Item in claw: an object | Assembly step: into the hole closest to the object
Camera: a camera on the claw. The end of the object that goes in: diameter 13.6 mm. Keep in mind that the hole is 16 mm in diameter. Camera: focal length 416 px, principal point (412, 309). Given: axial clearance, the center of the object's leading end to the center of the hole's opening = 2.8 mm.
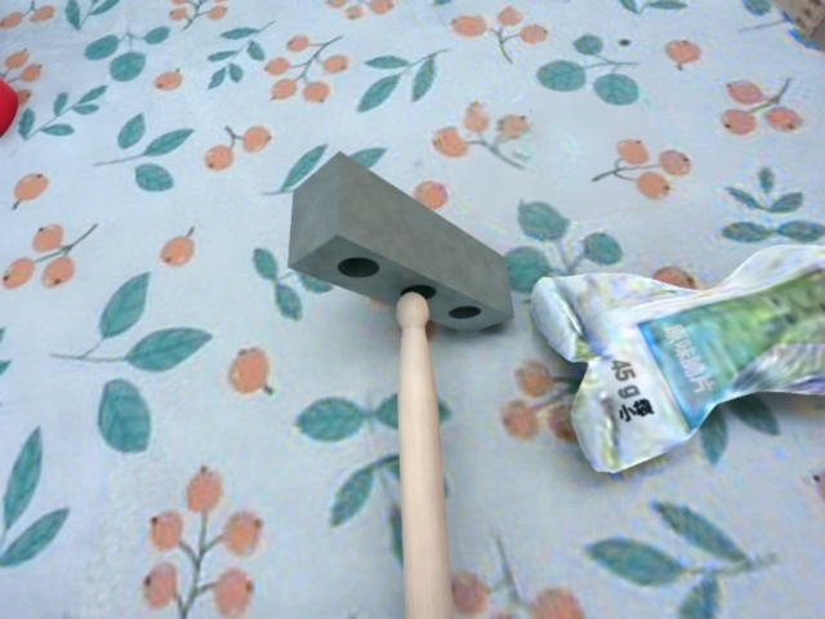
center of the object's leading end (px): (411, 293)
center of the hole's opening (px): (418, 293)
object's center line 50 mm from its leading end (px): (418, 413)
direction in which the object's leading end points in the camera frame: [-0.05, -0.95, 0.30]
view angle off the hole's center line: 65°
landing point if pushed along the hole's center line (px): (411, 287)

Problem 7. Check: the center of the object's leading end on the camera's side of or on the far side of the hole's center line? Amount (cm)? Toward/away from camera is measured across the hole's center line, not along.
camera's side, 0.6 cm

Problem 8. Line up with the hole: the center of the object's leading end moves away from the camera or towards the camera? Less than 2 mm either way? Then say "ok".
away

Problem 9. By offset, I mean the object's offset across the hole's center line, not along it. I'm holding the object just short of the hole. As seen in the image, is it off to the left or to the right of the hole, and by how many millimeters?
To the left, 3 mm

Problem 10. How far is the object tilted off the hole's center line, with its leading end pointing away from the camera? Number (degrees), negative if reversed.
-6

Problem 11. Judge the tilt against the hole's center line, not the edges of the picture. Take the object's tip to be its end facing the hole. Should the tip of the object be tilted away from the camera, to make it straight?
Yes

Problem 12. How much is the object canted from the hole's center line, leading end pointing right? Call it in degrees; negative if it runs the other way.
0
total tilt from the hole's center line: 6°
